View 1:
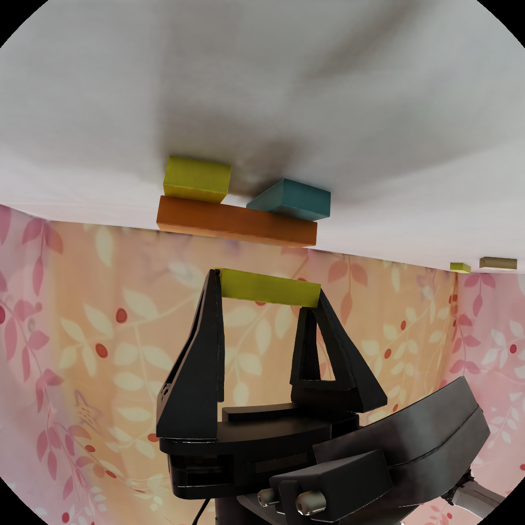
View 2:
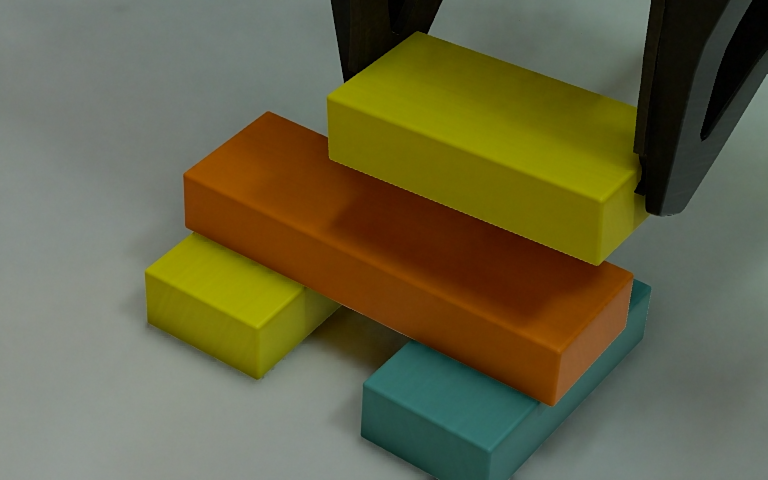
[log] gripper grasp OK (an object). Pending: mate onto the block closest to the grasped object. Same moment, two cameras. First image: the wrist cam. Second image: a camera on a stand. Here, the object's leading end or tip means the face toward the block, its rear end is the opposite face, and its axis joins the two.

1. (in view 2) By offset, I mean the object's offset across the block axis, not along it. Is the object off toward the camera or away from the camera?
toward the camera
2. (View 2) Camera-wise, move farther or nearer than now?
Farther
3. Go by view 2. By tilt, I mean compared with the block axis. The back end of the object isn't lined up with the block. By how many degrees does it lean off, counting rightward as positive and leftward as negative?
-3°
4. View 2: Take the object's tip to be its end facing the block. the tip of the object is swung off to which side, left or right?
right
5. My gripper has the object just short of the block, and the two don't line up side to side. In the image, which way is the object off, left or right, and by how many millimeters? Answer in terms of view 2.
Right, 18.0 mm
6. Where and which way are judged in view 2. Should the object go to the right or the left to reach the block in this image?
The left
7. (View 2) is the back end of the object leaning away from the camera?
yes
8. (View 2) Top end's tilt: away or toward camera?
away
